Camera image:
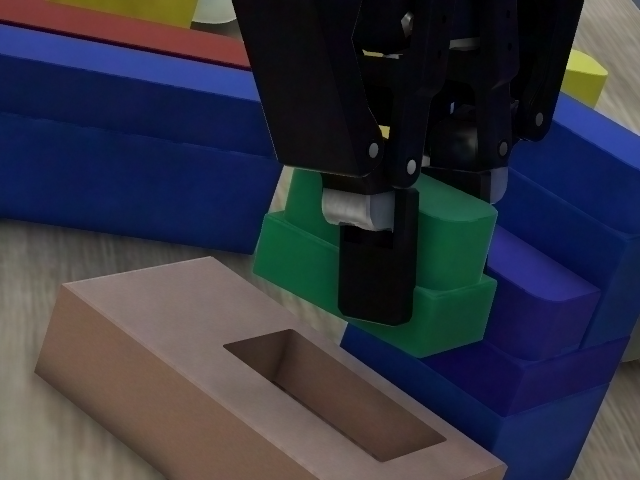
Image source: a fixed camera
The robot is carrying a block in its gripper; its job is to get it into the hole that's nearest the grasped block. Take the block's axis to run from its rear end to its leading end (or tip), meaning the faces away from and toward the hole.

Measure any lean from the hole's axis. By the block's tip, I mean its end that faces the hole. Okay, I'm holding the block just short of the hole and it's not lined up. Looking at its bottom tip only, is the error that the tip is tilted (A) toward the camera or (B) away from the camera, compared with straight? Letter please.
A
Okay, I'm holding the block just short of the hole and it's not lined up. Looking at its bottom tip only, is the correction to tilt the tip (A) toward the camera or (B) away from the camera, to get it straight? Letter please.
B
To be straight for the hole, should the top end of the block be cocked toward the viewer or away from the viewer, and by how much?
Toward the viewer, 3°
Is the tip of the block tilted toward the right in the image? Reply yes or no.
yes
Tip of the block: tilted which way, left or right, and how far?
7° to the right
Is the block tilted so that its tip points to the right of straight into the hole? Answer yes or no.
yes
